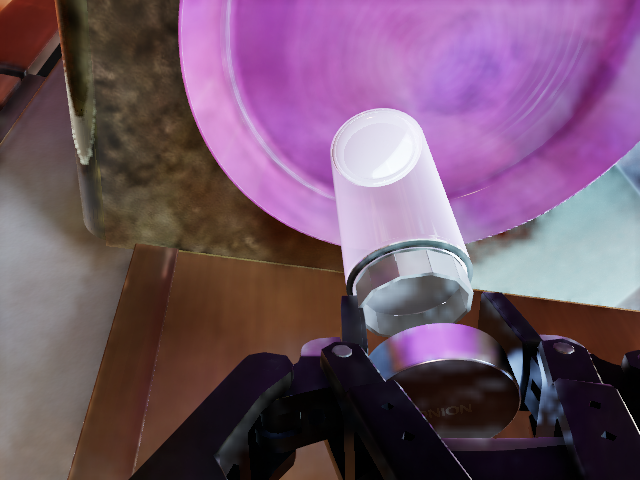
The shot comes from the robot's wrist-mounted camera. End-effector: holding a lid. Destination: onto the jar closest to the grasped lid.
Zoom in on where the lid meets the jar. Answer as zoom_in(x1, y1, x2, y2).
zoom_in(260, 220, 520, 480)
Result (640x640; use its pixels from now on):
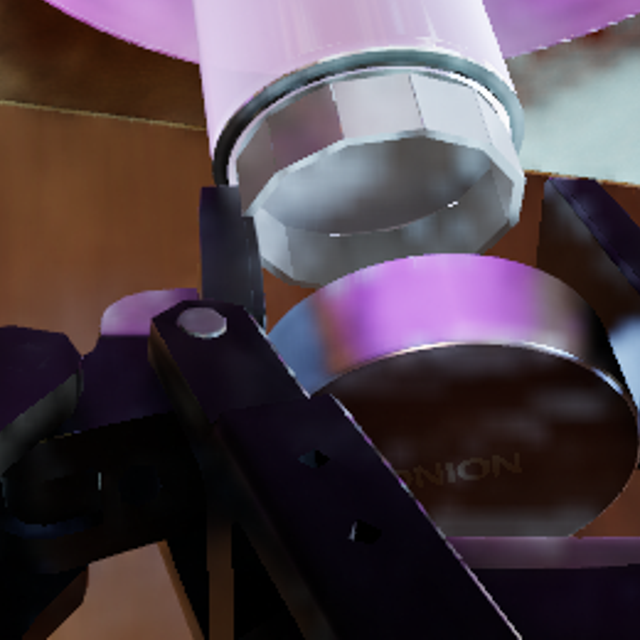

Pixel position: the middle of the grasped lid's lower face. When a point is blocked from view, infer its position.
(427, 380)

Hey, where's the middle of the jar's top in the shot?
(383, 218)

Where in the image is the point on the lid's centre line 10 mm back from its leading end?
(444, 450)

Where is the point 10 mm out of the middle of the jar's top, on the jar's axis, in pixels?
(399, 284)

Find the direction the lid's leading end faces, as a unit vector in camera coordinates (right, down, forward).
[0.00, -0.57, 0.82]

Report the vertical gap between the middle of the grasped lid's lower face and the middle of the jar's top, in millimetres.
21 mm

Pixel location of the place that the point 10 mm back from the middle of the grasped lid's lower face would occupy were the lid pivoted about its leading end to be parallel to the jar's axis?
(446, 459)

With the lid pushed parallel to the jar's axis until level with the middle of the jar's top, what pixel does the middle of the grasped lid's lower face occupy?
(391, 235)

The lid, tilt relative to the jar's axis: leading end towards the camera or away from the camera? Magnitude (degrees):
Away, 13°

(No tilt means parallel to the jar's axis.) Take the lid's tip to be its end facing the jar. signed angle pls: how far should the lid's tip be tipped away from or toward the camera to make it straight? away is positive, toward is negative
-13°

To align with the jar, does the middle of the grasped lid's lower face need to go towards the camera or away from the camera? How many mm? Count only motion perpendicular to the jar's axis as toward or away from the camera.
Towards, 4 mm
